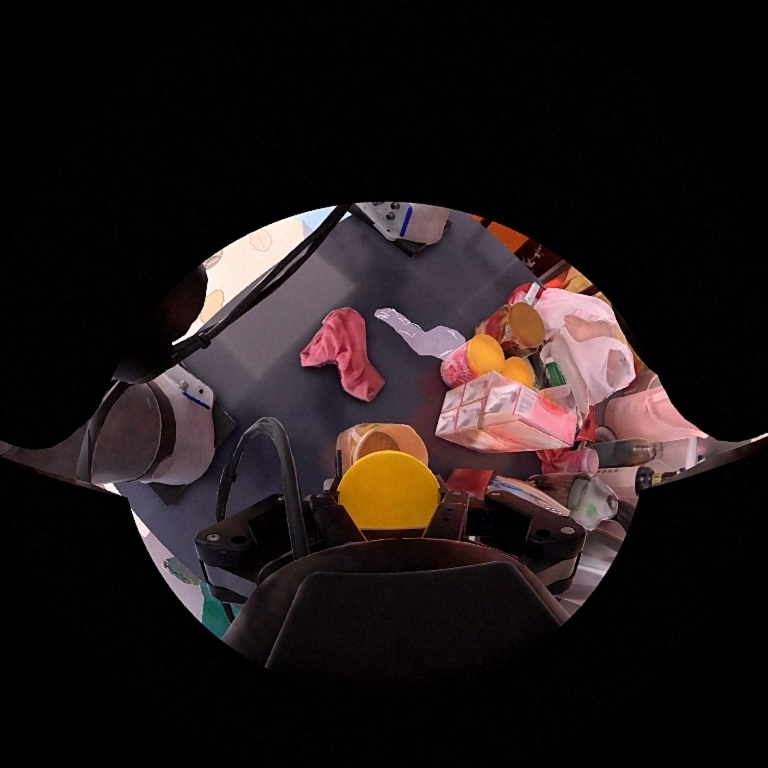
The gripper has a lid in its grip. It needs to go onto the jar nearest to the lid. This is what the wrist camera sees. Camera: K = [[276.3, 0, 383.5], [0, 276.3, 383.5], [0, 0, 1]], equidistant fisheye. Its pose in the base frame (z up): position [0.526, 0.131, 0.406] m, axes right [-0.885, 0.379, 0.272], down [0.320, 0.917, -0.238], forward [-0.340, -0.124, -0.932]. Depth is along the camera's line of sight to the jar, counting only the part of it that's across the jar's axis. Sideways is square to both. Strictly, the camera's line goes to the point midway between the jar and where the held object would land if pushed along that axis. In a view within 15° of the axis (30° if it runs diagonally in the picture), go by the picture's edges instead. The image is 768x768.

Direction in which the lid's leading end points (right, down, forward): [-0.01, 0.16, 0.99]
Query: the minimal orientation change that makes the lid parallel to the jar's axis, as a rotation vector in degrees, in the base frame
[-1, -16, 0]
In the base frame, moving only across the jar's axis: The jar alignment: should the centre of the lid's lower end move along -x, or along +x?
-x
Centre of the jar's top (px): (393, 461)
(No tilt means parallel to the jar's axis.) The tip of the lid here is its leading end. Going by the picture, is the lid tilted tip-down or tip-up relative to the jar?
tip-up
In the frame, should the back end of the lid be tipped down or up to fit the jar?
up
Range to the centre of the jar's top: 19.8 cm
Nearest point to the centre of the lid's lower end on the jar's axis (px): (408, 462)
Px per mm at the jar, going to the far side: 1.3
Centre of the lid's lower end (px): (388, 498)
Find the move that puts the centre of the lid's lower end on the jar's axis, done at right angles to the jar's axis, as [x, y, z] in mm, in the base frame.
[-20.3, -15.1, 0.0]
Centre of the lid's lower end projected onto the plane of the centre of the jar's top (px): (376, 492)
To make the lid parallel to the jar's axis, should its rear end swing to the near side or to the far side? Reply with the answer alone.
Far side
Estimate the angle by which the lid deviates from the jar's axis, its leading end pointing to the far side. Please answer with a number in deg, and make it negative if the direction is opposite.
13
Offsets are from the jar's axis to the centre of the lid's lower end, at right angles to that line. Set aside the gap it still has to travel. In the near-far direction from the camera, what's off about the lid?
It's too near the camera.
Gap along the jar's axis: 28.9 mm
